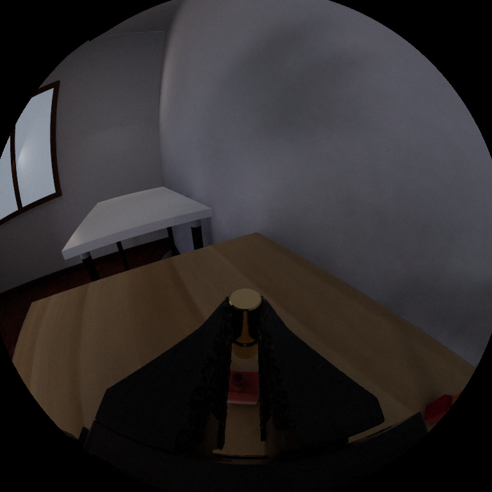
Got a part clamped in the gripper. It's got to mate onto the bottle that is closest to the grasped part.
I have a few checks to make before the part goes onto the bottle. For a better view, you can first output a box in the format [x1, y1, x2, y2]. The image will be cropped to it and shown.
[200, 300, 300, 400]
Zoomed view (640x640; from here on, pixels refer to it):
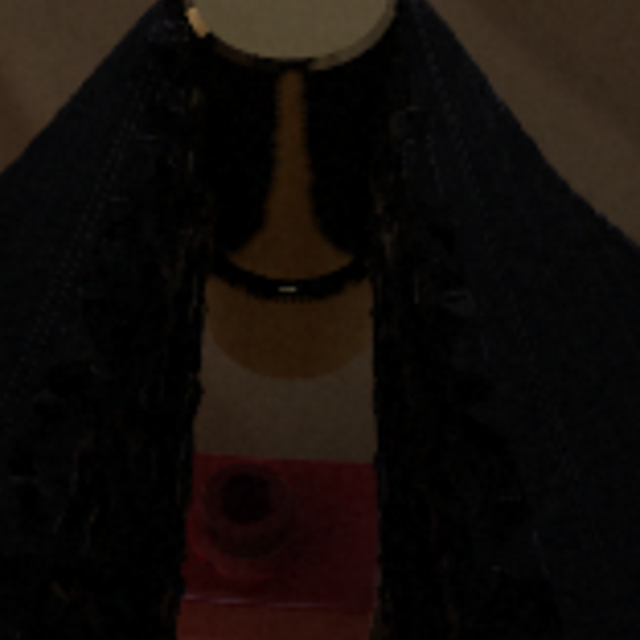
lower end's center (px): (292, 304)
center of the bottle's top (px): (245, 498)
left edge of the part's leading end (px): (203, 308)
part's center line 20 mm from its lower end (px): (291, 186)
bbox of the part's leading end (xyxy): [204, 235, 381, 379]
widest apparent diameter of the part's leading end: 177 px
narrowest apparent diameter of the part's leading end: 143 px
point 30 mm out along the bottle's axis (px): (233, 395)
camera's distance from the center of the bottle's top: 14.3 cm
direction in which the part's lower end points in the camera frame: [0.00, 0.89, 0.45]
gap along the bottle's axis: 32.6 mm
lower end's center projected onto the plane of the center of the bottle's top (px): (294, 433)
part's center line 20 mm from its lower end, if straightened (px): (291, 190)
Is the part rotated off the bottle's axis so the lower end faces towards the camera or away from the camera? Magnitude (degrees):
towards, 1 degree
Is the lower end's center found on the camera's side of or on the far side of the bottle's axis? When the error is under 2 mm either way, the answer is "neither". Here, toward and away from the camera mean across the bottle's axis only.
far side
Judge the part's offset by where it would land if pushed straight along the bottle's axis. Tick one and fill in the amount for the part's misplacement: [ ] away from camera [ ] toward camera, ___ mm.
Away from camera, 8.6 mm
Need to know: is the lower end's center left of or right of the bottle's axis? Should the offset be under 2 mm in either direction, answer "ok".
right
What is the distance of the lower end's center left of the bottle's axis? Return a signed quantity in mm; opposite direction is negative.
-6.1
